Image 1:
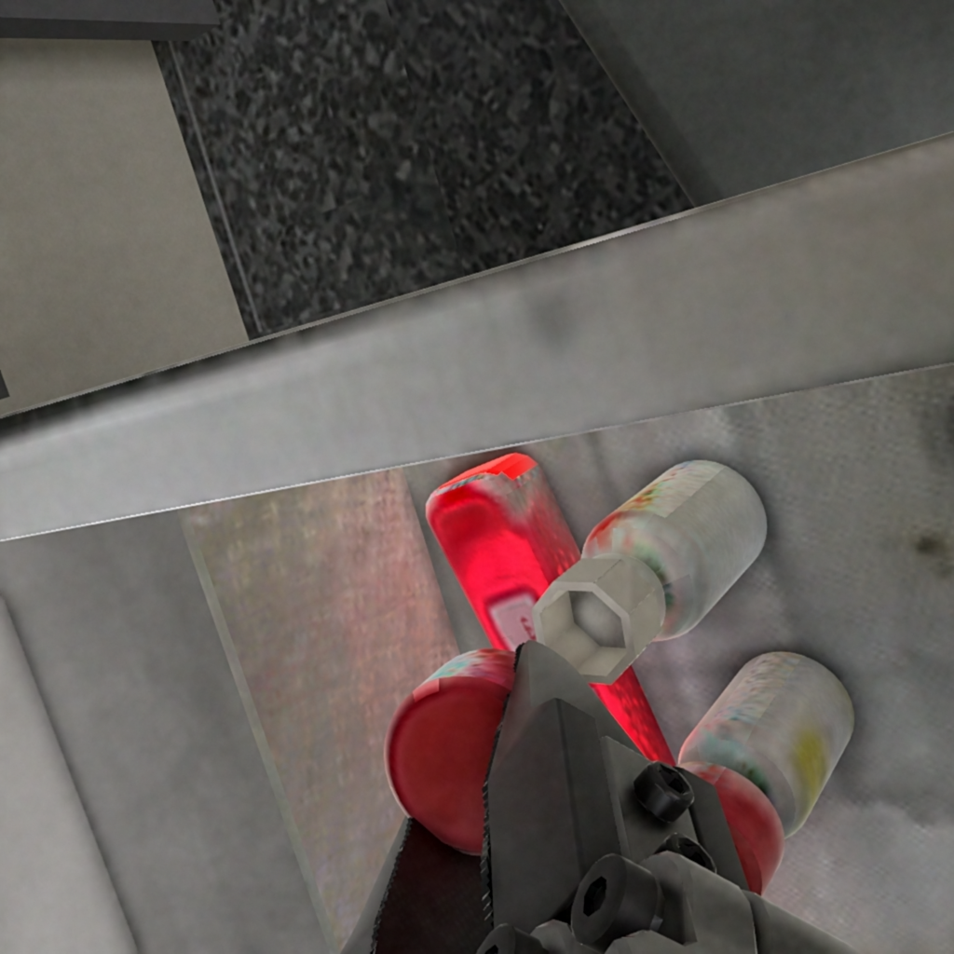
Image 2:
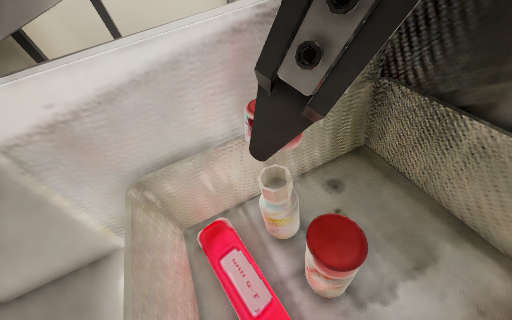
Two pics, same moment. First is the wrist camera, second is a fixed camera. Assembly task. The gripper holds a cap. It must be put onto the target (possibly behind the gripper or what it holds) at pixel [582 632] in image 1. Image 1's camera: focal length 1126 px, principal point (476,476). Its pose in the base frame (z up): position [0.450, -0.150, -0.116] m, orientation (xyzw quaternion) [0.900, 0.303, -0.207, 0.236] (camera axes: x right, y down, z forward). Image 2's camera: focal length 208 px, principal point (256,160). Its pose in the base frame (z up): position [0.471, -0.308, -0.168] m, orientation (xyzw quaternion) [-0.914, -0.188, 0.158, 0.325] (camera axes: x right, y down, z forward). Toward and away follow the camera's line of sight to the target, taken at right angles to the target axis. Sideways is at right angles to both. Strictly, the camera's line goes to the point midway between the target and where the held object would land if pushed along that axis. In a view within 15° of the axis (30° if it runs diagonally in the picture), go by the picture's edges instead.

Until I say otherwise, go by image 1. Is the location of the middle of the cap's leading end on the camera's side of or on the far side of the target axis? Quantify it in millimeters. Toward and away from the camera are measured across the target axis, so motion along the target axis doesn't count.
camera's side, 1 mm
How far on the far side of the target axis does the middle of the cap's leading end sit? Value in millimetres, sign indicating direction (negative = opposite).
-1
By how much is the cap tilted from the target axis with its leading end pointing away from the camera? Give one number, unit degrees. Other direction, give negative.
16
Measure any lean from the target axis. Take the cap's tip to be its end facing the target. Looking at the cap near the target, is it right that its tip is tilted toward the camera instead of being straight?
No
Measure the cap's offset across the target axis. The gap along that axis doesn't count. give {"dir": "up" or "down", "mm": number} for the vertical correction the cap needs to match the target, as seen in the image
{"dir": "up", "mm": 2}
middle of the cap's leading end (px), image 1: (500,731)
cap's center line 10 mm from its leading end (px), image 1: (476,761)
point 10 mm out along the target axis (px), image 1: (552,661)
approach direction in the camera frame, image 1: [0.52, -0.30, 0.80]
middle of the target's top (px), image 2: (274,177)
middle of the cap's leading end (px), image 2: (272,136)
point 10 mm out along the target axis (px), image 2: (272,164)
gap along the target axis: 28 mm
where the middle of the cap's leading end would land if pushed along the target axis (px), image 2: (278,178)
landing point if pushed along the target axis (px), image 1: (594,641)
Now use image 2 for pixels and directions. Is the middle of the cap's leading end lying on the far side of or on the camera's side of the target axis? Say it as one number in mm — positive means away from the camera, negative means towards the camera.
-1
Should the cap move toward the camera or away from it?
away
